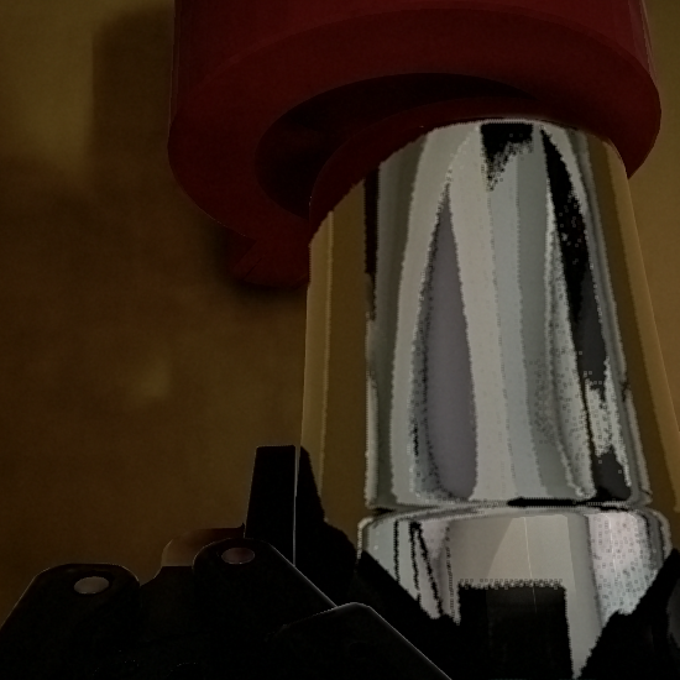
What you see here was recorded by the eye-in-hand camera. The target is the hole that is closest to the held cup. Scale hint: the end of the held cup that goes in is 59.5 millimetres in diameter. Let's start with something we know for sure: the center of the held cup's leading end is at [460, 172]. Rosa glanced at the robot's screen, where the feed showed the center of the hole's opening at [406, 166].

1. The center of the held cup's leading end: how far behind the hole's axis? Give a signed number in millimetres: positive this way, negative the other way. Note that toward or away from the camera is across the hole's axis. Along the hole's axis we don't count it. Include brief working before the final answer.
Leading end at [460, 172], hole at [406, 166]
Gap along the axis ≈ 3.8 mm
Pushed straight in, it lands at [459, 155]
Its miss has a component of 5.9 px toward the viewer
Scale that way ≈ 2.6 px/mm
Offset = 5.9 / 2.6 = 2.3 mm
So: -2.3
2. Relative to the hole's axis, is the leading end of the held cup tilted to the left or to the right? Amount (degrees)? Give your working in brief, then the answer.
Leading end at [460, 172]
50 mm back along its center line: [480, 426]
If it were straight, that would be at [477, 427]
The difference has a component of 2.8 px to the right
At about 5.86 px/mm, that's 2.8 / 5.86 = 0.5 mm
Its back end leans asin(0.5 / 50) = 1° that way, so its leading end points to the left
So: 1 deg left
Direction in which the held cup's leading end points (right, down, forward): [-0.01, -0.95, 0.31]
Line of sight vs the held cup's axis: 61 deg
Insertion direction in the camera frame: [0.00, -0.95, 0.31]
